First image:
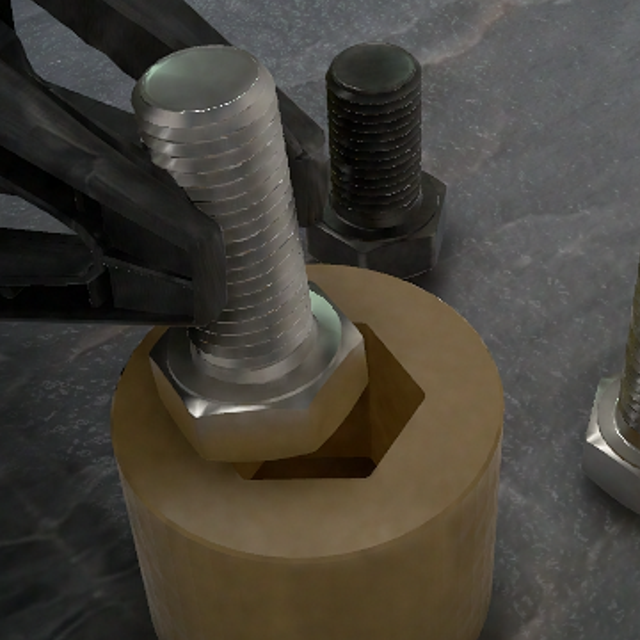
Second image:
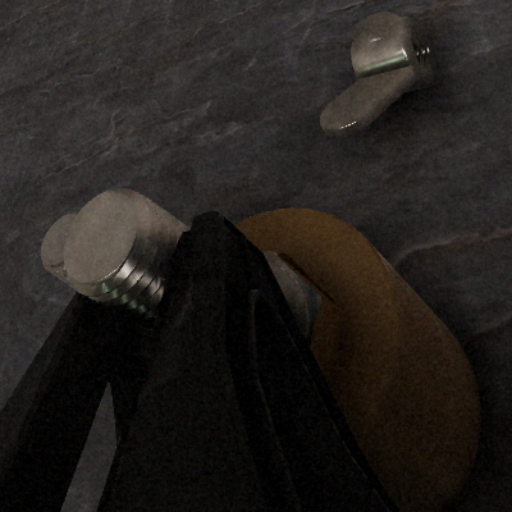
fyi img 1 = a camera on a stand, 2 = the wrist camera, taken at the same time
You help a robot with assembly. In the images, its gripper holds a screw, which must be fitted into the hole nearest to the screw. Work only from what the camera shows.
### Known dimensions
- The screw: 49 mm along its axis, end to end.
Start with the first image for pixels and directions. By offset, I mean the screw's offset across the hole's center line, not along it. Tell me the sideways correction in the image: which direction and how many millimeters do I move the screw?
Right, 5.5 mm
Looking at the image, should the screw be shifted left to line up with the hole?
No
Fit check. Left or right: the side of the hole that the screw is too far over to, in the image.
Left
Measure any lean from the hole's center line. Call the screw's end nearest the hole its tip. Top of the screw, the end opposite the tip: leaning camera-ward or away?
Away
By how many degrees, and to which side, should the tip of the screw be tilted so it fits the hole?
4° to the left
